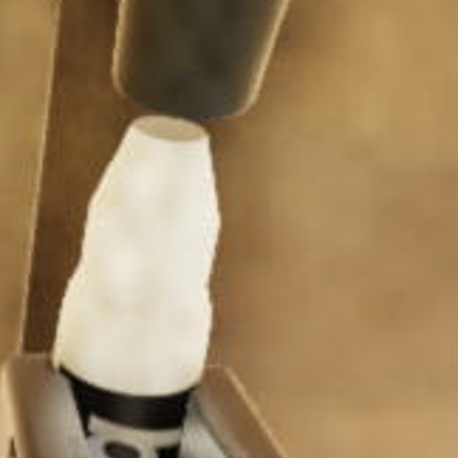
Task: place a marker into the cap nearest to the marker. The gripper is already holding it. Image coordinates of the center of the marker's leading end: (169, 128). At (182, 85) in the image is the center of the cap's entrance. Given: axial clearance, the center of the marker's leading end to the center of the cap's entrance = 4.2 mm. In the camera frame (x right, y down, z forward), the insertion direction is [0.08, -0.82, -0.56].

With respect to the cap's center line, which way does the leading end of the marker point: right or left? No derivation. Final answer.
Left

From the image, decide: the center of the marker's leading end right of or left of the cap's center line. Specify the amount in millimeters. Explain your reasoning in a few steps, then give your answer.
Leading end at (169, 128), cap at (182, 85)
Gap along the axis ≈ 4.2 mm
Pushed straight in, it lands at (177, 94)
Its miss has a component of 3.2 px left
Scale that way ≈ 9.46 px/mm
Offset = 3.2 / 9.46 = 0.3 mm
Final answer: Left, 0.3 mm

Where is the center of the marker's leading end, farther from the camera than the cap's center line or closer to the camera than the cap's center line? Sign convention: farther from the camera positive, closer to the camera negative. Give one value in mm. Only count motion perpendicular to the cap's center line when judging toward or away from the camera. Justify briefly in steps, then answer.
Leading end at (169, 128), cap at (182, 85)
Gap along the axis ≈ 4.2 mm
Pushed straight in, it lands at (177, 94)
Its miss has a component of 9.1 px closer to the camera
Scale that way ≈ 3.94 px/mm
Offset = 9.1 / 3.94 = 2.3 mm
Final answer: -2.3

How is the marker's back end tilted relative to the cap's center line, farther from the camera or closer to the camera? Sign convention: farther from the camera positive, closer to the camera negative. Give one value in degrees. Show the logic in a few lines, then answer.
Leading end at (169, 128)
30 mm back along its center line: (126, 367)
If it were straight, that would be at (120, 348)
The difference has a component of 20.2 px closer to the camera
At about 4.9 px/mm, that's 20.2 / 4.9 = 4.1 mm
Its back end leans asin(4.1 / 30) = 8° that way, so its leading end points farther from the camera
Final answer: -8
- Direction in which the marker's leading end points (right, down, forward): [0.08, -0.90, -0.44]
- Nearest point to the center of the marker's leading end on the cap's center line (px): (174, 120)
